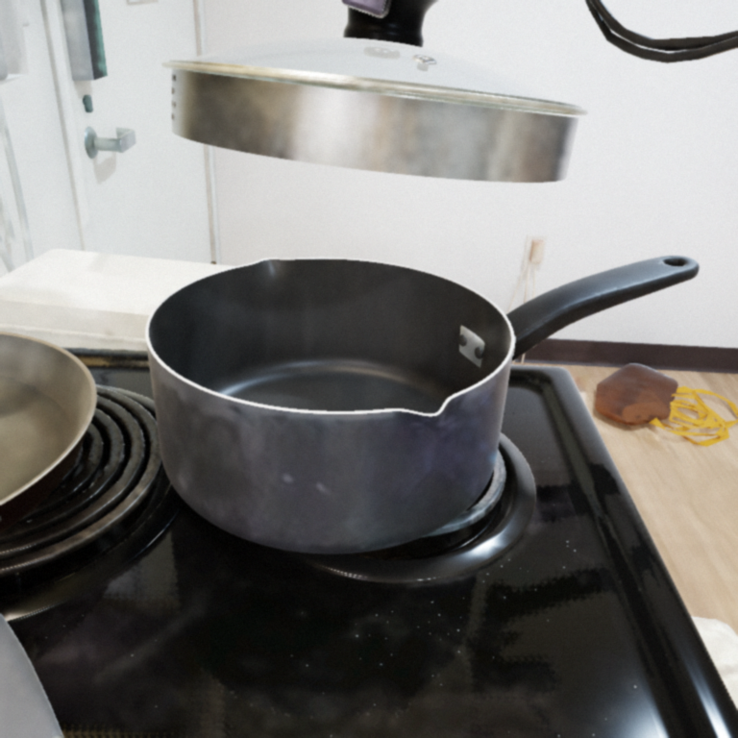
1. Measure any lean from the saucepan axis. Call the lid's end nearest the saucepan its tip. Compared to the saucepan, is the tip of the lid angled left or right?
Left.

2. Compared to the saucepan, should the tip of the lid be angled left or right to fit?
Right.

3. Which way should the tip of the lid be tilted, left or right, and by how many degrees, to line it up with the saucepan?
Right, 4 degrees

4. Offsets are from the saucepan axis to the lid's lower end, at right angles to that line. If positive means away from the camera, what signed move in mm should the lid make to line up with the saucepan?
-3.1 mm

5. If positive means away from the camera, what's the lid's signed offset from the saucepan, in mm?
+3.1 mm

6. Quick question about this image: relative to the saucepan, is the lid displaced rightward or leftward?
It's displaced rightward.

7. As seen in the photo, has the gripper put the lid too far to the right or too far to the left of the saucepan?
It has put it too far to the right.

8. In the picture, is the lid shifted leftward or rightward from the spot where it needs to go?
It's shifted rightward.

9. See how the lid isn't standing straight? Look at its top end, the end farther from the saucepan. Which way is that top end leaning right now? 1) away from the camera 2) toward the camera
1

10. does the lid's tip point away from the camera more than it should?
no

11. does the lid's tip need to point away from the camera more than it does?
yes
